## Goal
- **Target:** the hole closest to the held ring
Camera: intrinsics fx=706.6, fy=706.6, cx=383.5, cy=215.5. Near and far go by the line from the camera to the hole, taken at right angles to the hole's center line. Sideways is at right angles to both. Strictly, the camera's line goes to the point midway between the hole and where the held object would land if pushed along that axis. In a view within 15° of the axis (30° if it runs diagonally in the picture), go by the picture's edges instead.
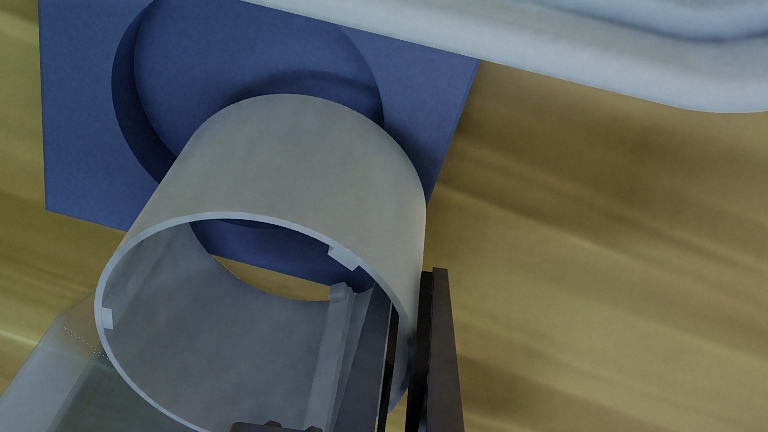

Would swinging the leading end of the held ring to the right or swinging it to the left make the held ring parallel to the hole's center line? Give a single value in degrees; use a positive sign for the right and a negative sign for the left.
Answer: 0
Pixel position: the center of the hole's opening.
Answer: (247, 118)
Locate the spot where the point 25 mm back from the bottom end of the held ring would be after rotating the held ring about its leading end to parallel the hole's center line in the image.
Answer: (283, 257)
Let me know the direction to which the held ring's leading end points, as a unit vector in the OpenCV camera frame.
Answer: [0.09, -0.56, 0.82]
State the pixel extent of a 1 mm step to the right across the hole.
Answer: 3.3
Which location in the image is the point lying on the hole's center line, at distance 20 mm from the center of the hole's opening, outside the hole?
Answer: (228, 151)
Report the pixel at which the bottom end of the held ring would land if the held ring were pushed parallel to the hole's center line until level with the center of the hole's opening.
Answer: (301, 205)
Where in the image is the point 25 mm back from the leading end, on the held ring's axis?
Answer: (284, 256)
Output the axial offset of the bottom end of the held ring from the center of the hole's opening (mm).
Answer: 2.7
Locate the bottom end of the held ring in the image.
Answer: (300, 210)
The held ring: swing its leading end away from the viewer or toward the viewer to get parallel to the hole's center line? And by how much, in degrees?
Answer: 1° toward
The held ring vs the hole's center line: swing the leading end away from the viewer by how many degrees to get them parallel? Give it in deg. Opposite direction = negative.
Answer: -1
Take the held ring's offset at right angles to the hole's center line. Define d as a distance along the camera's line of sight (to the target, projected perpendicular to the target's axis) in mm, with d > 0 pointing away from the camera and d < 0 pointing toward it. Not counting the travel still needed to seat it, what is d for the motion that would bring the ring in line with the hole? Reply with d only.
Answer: -22.2
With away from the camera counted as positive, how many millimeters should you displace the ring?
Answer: -22.2 mm
